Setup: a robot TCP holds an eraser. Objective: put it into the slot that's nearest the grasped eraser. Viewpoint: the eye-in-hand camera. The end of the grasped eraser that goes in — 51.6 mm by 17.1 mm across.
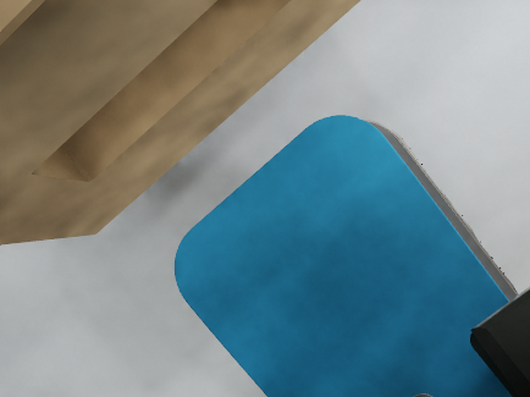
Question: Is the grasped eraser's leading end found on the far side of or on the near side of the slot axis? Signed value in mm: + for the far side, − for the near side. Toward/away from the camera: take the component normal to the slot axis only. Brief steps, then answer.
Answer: Leading end at (259, 177), slot at (164, 84)
Gap along the axis ≈ 22.0 mm
Pushed straight in, it lands at (188, 86)
Its miss has a component of 15.6 px to the far side
Scale that way ≈ 2.1 px/mm
Offset = 15.6 / 2.1 = 7.4 mm
Answer: +7.4

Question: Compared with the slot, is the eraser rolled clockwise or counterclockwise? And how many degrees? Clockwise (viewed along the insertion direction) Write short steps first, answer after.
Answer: Across its leading end, its midline runs from (192, 235) to (330, 115)
Matched to the slot, that would run from (191, 236) to (330, 115)
So it's rolled about 1° counterclockwise
Answer: Counterclockwise, 1°

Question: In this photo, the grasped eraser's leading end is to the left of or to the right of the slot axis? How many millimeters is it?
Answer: Right, 3.2 mm

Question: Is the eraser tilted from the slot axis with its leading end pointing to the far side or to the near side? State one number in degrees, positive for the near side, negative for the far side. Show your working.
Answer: Leading end at (259, 177)
50 mm back along its center line: (419, 378)
If it were straight, that would be at (418, 379)
The difference has a component of 0.4 px to the near side
At about 0.84 px/mm, that's 0.4 / 0.84 = 0.5 mm
Its back end leans asin(0.5 / 50) = 1° that way, so its leading end points to the far side
Answer: -1
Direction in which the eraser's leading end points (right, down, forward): [-0.62, -0.78, -0.03]
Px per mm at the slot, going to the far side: 2.2
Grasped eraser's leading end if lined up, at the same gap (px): (240, 181)
